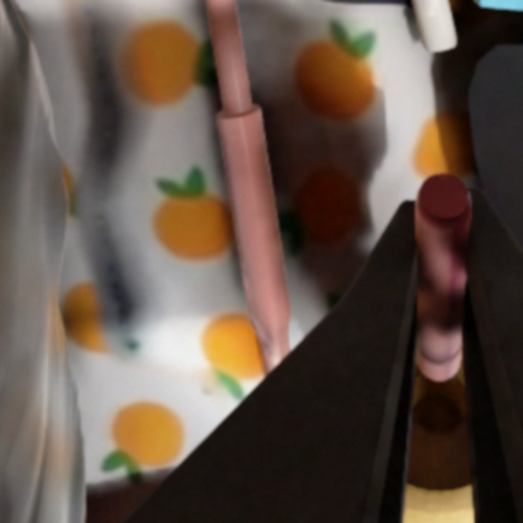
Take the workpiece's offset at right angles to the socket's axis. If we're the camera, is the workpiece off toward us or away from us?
away from us
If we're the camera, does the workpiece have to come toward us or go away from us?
toward us
